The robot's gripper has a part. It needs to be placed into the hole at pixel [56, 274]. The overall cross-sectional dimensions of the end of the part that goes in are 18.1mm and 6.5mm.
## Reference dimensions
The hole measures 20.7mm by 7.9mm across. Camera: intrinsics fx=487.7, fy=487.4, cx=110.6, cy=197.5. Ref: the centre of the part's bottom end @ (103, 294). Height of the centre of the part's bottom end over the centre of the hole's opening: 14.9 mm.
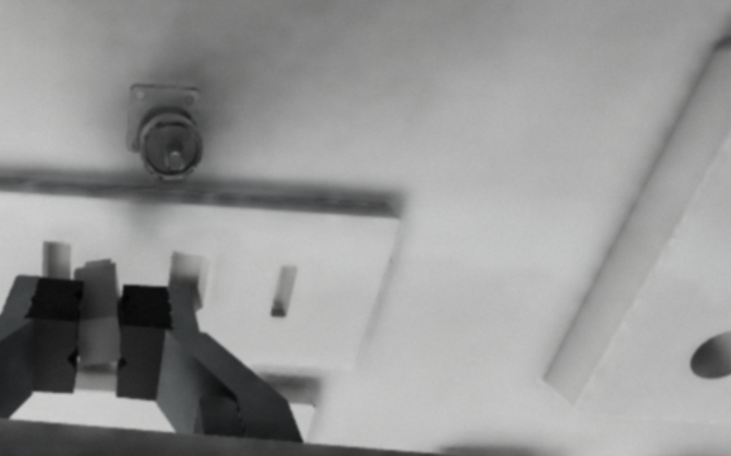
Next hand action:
Tilt the part's rear end 13° away from the viewer, pivoting on its leading end. Turn it 13° clockwise, as seen from its rear end. Shift the part 13.2 mm to the left and 5.5 mm away from the viewer. Then guide it straight in.
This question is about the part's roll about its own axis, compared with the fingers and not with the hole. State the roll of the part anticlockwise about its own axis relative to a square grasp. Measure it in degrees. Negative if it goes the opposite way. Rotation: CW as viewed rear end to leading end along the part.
13
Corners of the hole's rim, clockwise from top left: (42, 240), (71, 242), (69, 305), (41, 304)
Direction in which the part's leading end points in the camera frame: [0.02, -0.16, 0.99]
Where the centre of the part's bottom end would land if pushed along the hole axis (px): (105, 264)
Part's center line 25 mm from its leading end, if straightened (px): (99, 364)
